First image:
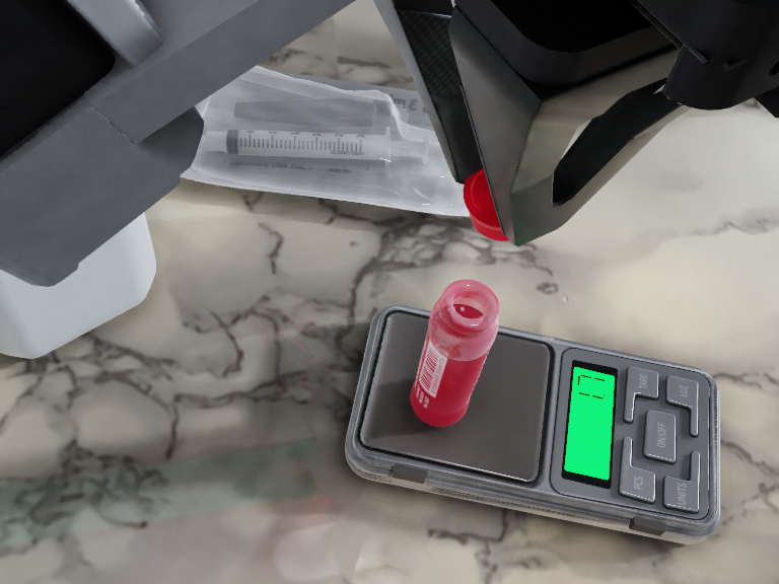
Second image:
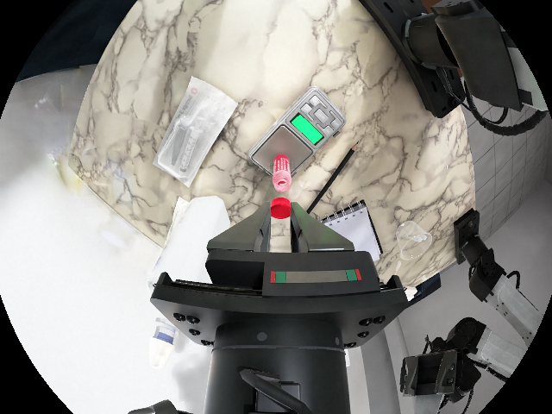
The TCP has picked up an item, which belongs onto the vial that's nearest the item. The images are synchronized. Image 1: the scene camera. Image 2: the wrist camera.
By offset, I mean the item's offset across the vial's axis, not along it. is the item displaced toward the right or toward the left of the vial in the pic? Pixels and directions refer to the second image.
toward the left
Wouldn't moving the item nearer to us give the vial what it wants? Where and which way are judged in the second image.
No
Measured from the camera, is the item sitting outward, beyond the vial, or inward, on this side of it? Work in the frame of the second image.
Inward
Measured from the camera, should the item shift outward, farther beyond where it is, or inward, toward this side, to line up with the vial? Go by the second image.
Outward
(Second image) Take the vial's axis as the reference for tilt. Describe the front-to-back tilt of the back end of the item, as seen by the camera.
Leaning away from the camera
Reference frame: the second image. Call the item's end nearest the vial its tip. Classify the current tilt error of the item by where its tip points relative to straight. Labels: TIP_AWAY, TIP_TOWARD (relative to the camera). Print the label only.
TIP_TOWARD
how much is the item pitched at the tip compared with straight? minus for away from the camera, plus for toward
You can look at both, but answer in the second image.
+14°
